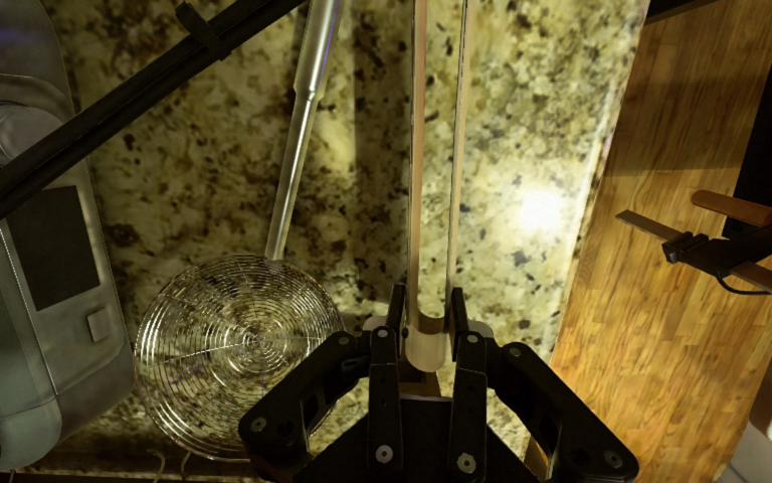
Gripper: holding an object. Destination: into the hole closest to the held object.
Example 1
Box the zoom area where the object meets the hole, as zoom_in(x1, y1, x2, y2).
zoom_in(300, 230, 490, 420)
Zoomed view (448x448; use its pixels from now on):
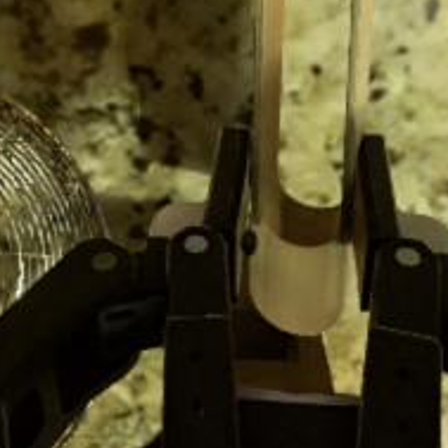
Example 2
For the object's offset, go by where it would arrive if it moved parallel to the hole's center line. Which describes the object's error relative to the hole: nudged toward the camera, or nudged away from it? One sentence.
It's nudged toward the camera.
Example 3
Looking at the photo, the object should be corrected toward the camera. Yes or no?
No
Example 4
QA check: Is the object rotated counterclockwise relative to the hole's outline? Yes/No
No
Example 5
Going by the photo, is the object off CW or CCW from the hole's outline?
It's off 20° CW.
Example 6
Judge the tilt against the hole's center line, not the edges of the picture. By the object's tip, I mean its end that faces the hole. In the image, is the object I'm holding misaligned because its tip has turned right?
Yes
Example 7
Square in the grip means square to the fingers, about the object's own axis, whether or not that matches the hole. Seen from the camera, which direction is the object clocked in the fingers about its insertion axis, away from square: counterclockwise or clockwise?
clockwise
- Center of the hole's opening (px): [250, 334]
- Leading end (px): [302, 311]
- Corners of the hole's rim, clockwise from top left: [203, 308], [292, 311], [301, 361], [204, 358]
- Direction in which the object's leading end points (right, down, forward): [0.00, 0.94, 0.34]
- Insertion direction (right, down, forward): [-0.06, 0.94, 0.35]
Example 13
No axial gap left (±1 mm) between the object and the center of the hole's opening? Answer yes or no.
No
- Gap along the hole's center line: 13.3 mm
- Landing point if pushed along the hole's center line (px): [297, 351]
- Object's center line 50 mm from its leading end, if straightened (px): [322, 143]
